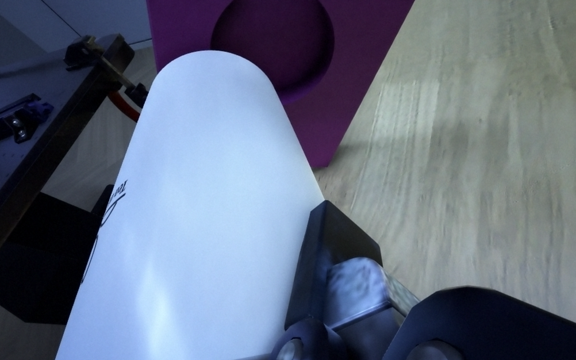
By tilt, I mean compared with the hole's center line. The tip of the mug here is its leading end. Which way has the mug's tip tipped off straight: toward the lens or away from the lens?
Away from the lens, by 3°.

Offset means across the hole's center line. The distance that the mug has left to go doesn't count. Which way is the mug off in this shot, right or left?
It's off to the left.

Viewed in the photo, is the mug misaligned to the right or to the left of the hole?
Left

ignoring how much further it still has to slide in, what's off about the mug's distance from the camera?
it's too far

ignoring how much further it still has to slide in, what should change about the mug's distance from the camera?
make it closer

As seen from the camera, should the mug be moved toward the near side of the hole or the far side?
near
